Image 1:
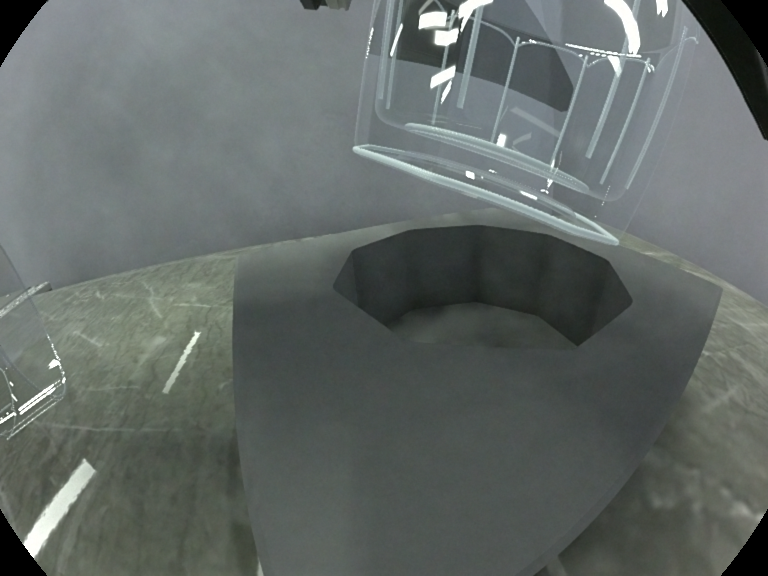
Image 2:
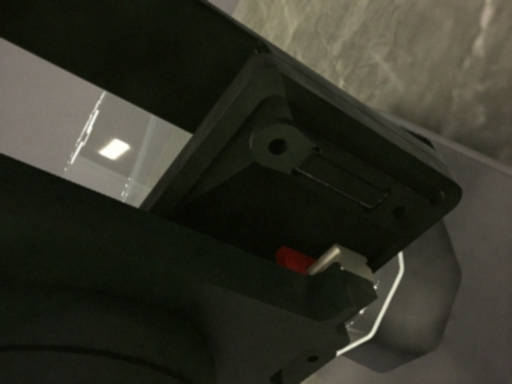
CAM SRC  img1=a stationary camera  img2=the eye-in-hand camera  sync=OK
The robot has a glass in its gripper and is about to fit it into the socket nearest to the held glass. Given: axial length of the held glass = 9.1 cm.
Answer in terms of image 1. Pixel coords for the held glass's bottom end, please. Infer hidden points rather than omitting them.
[487, 187]

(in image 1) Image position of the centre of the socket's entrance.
[484, 261]

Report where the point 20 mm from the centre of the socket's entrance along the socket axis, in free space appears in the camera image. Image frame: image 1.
[486, 179]

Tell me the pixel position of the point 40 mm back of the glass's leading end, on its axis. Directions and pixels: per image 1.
[530, 34]

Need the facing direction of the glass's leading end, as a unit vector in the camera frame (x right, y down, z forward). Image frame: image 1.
[-0.23, 0.85, 0.47]

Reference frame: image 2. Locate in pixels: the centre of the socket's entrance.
[368, 269]

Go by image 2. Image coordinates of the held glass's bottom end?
[334, 269]

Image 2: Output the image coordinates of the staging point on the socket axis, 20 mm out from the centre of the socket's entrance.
[332, 269]

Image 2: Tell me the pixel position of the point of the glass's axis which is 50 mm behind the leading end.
[216, 222]

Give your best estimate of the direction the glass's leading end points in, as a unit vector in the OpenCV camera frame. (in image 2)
[0.80, 0.36, 0.48]

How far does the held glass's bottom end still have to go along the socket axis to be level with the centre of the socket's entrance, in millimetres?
18 mm

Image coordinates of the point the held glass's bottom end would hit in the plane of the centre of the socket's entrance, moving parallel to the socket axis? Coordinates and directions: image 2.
[366, 269]

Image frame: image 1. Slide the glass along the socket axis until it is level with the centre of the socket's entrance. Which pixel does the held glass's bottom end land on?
[485, 260]

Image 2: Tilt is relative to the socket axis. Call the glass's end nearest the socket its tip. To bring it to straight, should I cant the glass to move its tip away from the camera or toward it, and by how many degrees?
Tip away from the camera, 7°

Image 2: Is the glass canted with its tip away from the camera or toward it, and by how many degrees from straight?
Tip toward the camera, 7°

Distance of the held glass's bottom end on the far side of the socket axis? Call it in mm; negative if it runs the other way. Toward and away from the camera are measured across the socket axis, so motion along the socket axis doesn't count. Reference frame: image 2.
1

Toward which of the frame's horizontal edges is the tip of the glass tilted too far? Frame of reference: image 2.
Toward the bottom edge

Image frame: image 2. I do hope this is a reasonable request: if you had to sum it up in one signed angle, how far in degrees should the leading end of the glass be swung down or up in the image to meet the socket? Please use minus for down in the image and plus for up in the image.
+17°
